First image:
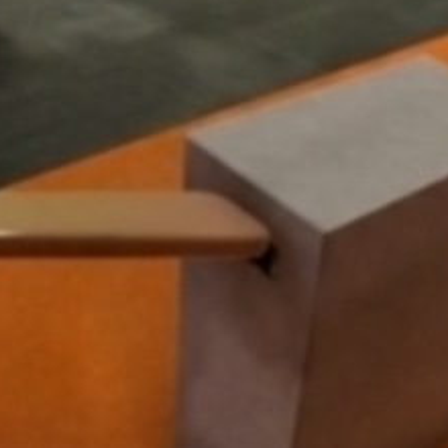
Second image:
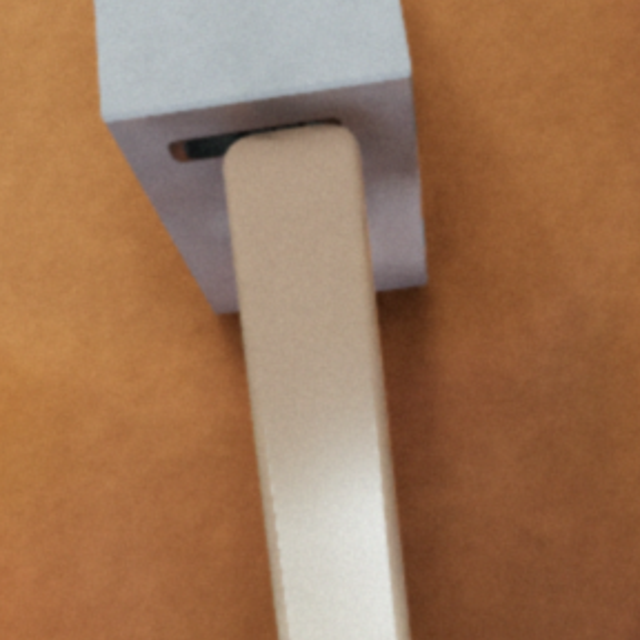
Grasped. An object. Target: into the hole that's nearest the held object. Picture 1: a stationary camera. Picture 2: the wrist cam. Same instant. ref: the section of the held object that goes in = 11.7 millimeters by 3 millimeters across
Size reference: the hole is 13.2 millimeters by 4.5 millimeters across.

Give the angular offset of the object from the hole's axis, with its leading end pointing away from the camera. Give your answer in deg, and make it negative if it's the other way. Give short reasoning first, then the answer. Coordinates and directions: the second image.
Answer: If it were straight, the object would be seen about 68° from end-on
It's seen about 47° from end-on
Its rear end leans 68 - 47 = 21° towards the camera, so its leading end points away from the camera
Answer: 21

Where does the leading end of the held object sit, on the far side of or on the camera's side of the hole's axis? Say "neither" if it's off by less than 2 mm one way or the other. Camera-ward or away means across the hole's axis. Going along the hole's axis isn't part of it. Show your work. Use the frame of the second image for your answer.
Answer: The second image: leading end at (288, 136), hole at (256, 140)
The first image: leading end at (244, 223), hole at (238, 236)
Let g be the gap along the axis, d the offset away from the second image's camera, and s the offset to the right in the second image
s ≈ 2.9 mm
In the second image it looks 0.0 mm out along the axis: 0.93 g + 0.37 d = 0.0
In the first image it looks -1.1 mm across the axis (down is positive): 0.67 d + 0.74 s = -1.1
Solving: g = 1.9 mm, d = -4.8 mm
Answer: Camera's side

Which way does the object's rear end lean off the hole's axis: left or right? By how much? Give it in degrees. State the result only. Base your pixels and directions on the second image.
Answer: 1 degree left

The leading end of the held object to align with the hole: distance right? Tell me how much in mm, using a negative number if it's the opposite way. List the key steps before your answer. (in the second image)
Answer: Leading end at (288, 136), hole at (256, 140)
Gap along the axis ≈ 2.0 mm
Pushed straight in, it lands at (286, 115)
Its miss has a component of 32.6 px right
Scale that way ≈ 11.24 px/mm
Offset = 32.6 / 11.24 = 2.9 mm
Answer: -2.9
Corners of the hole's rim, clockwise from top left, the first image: (207, 198), (273, 248), (270, 277), (205, 226)
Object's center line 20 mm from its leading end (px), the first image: (115, 224)
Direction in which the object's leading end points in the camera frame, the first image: [0.71, 0.04, 0.70]
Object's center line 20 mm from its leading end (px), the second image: (310, 326)
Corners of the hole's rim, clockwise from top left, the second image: (180, 142), (326, 120), (330, 138), (188, 159)
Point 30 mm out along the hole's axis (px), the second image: (295, 485)
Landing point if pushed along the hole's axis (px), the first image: (257, 218)

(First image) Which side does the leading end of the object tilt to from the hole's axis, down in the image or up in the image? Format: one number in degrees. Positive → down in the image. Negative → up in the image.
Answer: 15

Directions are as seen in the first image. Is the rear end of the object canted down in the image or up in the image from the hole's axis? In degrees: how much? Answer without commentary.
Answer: 15 degrees up

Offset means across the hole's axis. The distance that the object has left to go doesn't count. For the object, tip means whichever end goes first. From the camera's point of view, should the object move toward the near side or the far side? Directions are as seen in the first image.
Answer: Toward the far side.
